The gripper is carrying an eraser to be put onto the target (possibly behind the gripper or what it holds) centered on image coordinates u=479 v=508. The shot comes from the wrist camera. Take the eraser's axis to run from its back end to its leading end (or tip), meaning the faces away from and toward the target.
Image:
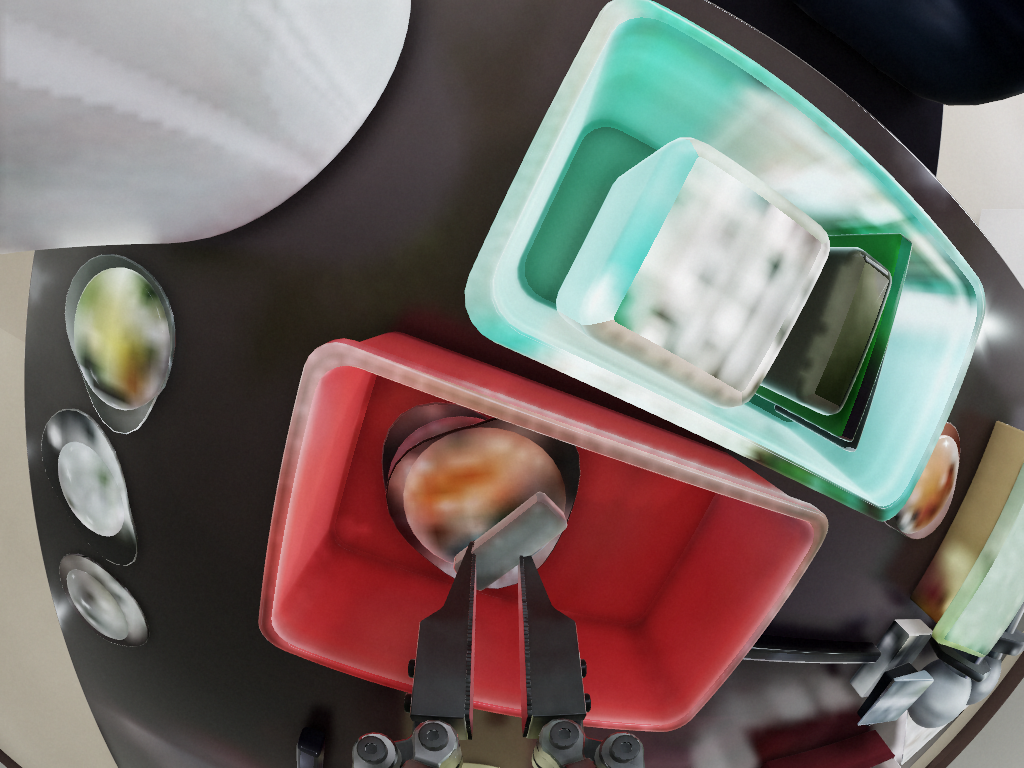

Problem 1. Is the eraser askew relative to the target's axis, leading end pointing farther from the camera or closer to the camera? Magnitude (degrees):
1 deg farther
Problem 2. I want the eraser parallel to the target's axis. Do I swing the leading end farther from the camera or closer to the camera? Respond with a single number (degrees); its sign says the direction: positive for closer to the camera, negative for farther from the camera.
1
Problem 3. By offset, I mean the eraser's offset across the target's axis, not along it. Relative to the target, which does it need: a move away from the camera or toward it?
toward
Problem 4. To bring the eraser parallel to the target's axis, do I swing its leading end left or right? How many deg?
0 deg
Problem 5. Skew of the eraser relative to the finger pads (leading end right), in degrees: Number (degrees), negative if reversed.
-1
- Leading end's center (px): x=508, y=535
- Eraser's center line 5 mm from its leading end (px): x=509, y=543
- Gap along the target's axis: 13.0 mm
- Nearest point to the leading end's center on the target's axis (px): x=478, y=528
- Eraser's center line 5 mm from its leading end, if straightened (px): x=509, y=544
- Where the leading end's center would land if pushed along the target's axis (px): x=506, y=514
